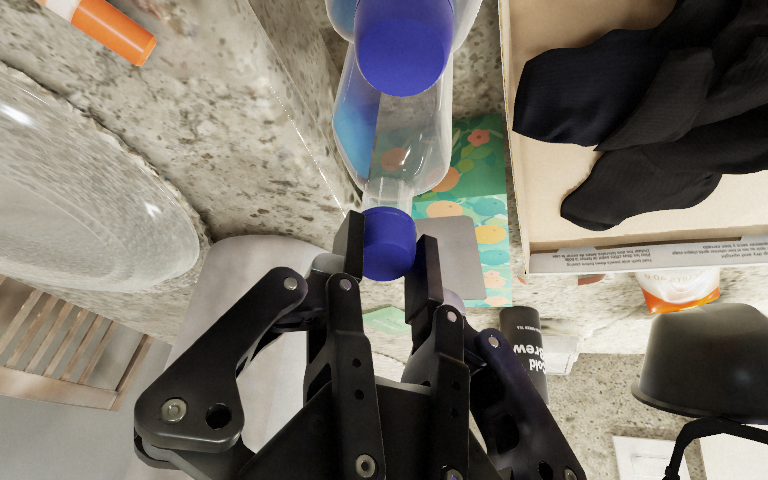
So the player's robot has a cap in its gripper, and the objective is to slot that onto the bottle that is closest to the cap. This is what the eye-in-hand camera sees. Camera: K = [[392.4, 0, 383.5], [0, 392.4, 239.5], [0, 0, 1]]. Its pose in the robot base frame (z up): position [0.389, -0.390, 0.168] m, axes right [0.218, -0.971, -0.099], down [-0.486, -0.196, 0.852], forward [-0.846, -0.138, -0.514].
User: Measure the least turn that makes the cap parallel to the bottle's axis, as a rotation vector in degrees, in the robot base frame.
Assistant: [-2, -16, 0]
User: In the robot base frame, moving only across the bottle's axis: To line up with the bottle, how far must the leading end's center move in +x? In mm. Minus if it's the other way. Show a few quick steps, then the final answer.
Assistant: Move right ≈ 0.0 mm, along [0.16, -0.99, 0.00]
Move away from the camera ≈ 2.2 mm, along [-0.99, -0.16, 0.00]
x: 0.0 × 0.16 + 2.2 × -0.99 = -2.2 mm
Answer: -2.2
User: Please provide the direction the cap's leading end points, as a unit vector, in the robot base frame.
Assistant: [-0.28, 0.04, -0.96]
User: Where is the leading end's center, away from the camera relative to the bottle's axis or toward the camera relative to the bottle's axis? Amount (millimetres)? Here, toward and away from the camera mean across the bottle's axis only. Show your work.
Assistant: Leading end at x=383, y=230, bottle at x=384, y=220
Gap along the axis ≈ 7.4 mm
Pushed straight on, it lands at x=384, y=217
Its miss has a component of 2.5 px toward the camera
Scale that way ≈ 1.14 px/mm
Offset = 2.5 / 1.14 = 2.2 mm
Answer: 2.2 mm toward
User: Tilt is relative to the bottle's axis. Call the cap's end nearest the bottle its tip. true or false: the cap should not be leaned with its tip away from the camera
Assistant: true
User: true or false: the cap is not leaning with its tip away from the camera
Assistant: false
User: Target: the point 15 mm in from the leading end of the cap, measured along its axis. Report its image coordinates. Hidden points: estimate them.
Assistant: x=383, y=252
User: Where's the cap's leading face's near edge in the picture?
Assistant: x=385, y=204
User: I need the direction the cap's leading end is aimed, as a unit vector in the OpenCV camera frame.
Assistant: [-0.01, -0.69, 0.72]
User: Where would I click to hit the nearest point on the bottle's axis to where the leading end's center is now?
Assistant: x=383, y=232
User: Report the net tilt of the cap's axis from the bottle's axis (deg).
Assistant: 16
